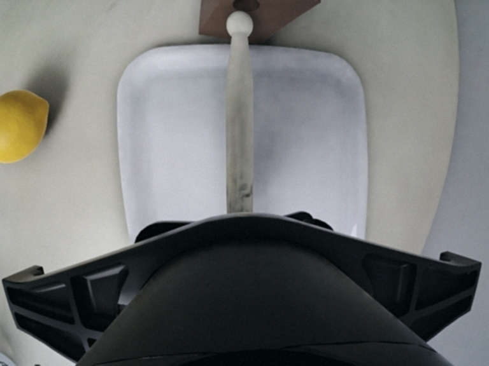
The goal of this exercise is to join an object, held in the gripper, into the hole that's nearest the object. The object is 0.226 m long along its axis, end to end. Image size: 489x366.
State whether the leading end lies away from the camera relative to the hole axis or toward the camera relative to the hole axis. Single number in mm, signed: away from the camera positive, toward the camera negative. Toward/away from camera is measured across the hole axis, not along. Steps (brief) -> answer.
Leading end at (239, 12), hole at (246, 4)
Gap along the axis ≈ 3.1 mm
Pushed straight in, it lands at (239, 8)
Its miss has a component of 3.7 px away from the camera
Scale that way ≈ 0.91 px/mm
Offset = 3.7 / 0.91 = 4.1 mm
Final answer: 4.1
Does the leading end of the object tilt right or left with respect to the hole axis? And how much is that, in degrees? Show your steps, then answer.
Leading end at (239, 12)
50 mm back along its center line: (239, 89)
If it were straight, that would be at (238, 89)
The difference has a component of 0.9 px right
At about 1.87 px/mm, that's 0.9 / 1.87 = 0.5 mm
Its tail end leans asin(0.5 / 50) = 1° that way, so its leading end points left
Final answer: 1 deg left
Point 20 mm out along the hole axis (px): (246, 32)
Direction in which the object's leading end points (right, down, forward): [0.00, -0.99, -0.12]
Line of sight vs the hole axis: 54 deg
